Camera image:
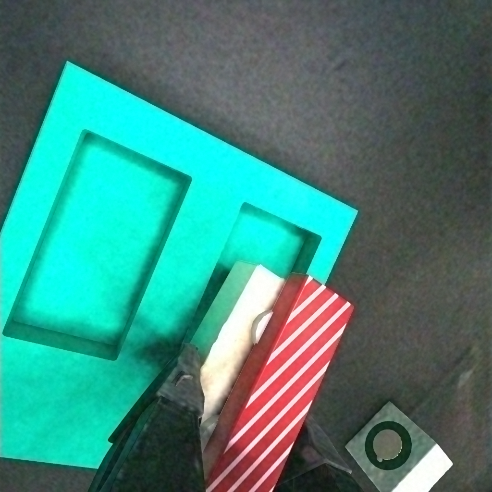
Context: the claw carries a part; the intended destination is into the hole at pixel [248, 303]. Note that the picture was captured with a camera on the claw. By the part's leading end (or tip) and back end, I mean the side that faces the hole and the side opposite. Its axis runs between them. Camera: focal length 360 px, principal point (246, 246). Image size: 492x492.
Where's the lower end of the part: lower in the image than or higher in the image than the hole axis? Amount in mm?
18.5 mm lower

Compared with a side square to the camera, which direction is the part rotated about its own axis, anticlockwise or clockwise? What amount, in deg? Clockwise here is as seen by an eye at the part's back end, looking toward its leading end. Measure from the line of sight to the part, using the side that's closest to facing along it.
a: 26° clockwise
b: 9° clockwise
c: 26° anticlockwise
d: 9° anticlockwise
d

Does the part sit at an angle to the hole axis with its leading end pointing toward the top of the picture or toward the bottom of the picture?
down

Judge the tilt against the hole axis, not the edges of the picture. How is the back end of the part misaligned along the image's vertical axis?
Tilted up

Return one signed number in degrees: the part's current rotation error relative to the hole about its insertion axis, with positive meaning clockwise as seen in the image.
11

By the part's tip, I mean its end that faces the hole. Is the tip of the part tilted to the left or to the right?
The tip is tilted to the left.

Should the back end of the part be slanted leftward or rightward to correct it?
It should be slanted leftward.
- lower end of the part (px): (226, 364)
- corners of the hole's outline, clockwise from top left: (243, 200), (322, 236), (252, 393), (168, 374)
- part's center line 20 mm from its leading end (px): (249, 382)
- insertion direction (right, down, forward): [-0.31, -0.20, 0.93]
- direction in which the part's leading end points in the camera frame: [-0.43, 0.00, 0.90]
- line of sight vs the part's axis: 28°
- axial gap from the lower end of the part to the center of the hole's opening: 11.1 mm
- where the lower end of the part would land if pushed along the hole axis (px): (219, 350)
